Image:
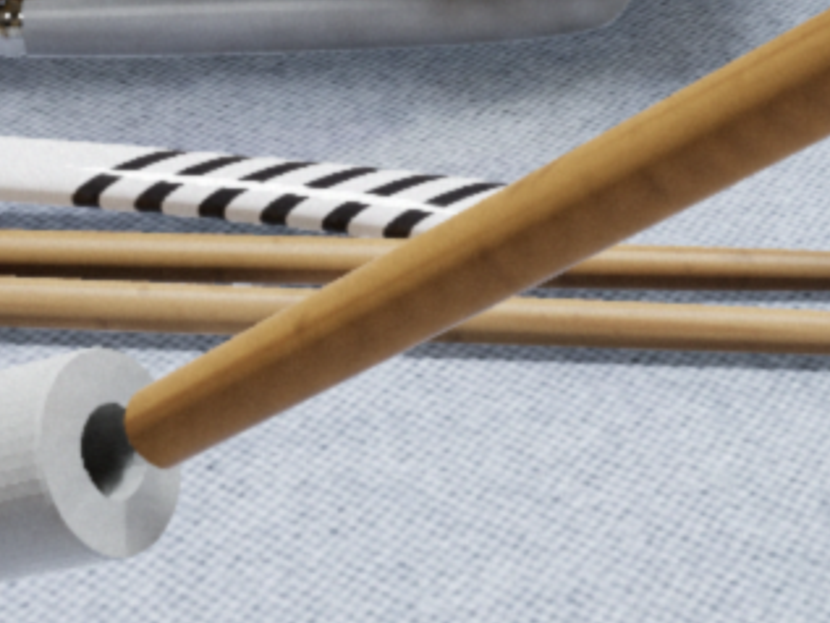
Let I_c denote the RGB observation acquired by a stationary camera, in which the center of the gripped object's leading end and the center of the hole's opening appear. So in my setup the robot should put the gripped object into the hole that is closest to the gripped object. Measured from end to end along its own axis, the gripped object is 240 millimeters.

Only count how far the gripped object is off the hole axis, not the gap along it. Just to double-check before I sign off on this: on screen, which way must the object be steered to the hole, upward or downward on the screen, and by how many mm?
Downward, 0.9 mm
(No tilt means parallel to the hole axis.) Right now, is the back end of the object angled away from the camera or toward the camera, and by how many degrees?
Toward the camera, 6.2 degrees
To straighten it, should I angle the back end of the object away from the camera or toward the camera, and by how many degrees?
Away from the camera, 6.2 degrees
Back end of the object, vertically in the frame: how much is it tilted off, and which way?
10.8°, up
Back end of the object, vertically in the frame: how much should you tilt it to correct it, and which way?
10.8°, down
